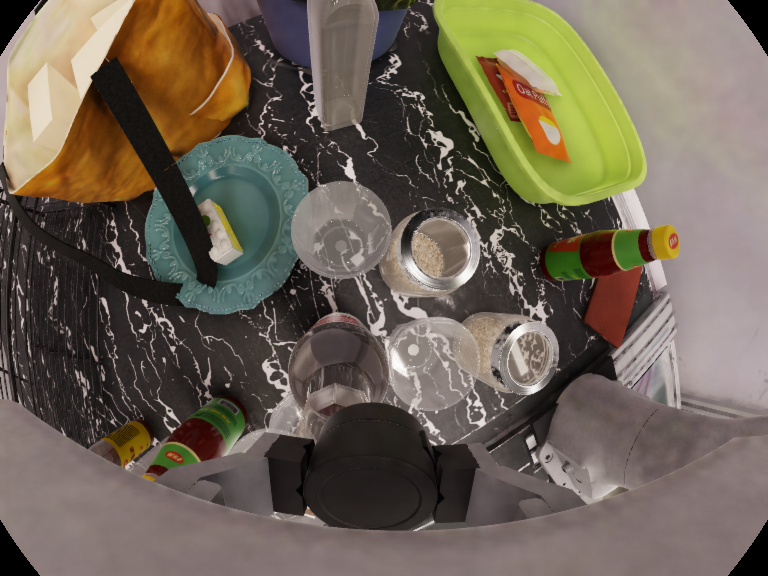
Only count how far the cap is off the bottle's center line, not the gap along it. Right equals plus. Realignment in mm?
-10.7 mm
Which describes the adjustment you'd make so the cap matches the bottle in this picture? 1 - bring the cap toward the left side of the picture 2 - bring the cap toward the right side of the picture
1
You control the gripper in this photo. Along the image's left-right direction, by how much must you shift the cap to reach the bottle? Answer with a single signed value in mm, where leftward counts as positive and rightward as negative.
+10.7 mm
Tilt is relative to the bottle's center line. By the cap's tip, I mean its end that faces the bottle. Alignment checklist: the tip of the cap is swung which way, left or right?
right
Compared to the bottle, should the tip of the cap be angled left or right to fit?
Left.
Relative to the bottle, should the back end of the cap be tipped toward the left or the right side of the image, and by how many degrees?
Toward the right side, 9 degrees
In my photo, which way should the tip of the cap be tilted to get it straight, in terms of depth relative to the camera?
Away from the camera
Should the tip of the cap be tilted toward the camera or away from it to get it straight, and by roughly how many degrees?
Away from the camera, 12°
